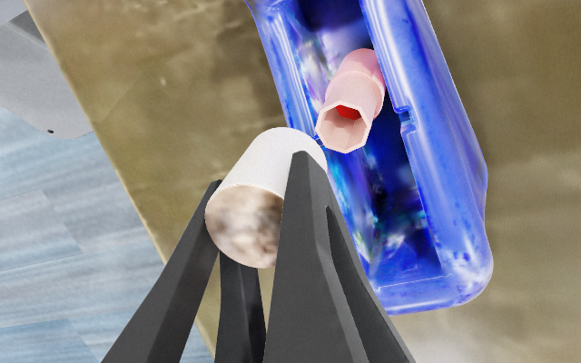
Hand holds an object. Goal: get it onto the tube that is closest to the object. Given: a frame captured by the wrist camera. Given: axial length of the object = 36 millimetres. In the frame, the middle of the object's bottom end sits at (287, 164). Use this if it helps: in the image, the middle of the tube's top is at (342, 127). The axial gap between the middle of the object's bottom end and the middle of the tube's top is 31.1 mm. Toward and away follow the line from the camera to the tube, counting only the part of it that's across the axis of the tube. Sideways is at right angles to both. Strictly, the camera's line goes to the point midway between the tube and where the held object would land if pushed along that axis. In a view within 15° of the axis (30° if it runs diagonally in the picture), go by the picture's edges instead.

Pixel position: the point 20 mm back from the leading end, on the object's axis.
(269, 196)

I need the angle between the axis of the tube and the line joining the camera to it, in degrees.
23

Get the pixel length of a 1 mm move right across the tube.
2.7

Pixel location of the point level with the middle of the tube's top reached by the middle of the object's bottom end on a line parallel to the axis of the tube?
(307, 128)

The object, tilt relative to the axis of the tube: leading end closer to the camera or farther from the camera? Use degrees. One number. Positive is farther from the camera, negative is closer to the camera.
-1

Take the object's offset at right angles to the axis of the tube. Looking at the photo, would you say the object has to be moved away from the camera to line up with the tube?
No

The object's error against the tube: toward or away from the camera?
Away
